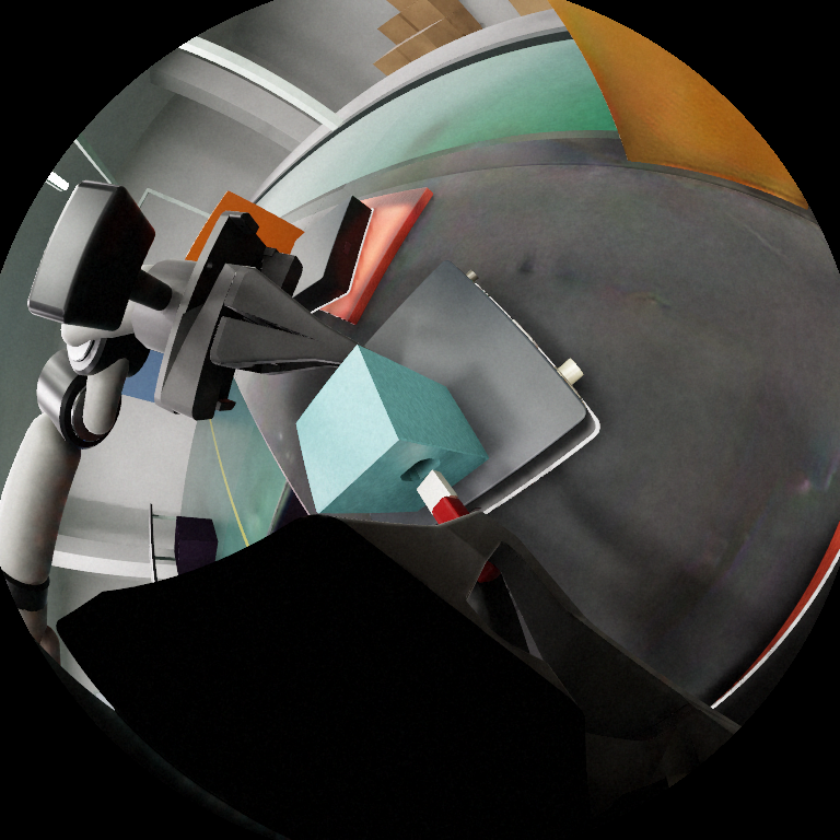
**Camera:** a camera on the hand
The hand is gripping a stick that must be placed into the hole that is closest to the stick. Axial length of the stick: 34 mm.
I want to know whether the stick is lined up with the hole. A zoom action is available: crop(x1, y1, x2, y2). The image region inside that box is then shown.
crop(350, 410, 480, 540)
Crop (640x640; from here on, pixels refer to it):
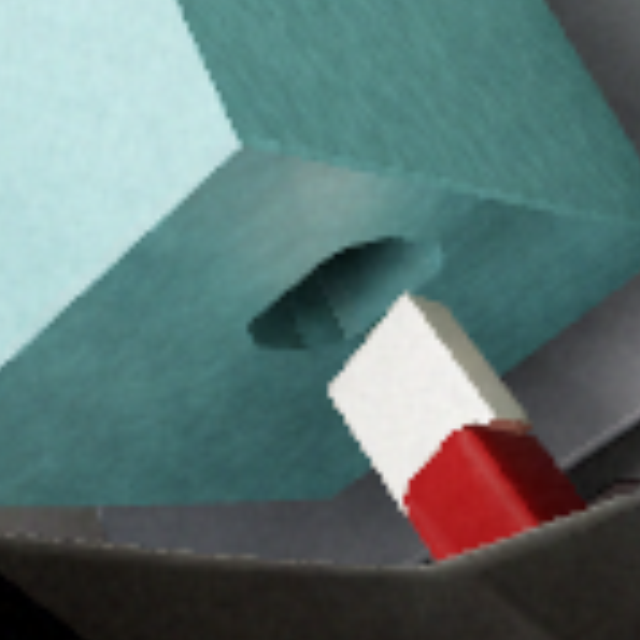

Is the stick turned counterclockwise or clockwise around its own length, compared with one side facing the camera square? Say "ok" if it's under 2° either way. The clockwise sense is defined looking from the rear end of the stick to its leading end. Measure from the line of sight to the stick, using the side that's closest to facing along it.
Counterclockwise

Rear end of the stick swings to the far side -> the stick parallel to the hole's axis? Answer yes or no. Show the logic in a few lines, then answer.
If it were straight, the stick would be seen about 69° from end-on
It's seen about 53° from end-on
Its rear end leans 69 - 53 = 16° to the near side, so its leading end points to the far side
So: Yes

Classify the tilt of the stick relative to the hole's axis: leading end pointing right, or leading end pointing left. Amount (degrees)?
7° left

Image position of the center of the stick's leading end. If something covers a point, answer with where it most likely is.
[384, 346]

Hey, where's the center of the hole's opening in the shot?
[346, 296]

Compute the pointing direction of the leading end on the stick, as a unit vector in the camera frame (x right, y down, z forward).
[-0.43, -0.53, 0.73]

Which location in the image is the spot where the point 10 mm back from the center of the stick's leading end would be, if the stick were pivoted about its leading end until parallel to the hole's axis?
[455, 494]

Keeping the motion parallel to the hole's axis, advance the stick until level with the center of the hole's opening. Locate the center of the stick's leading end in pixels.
[357, 287]

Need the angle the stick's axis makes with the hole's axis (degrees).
18
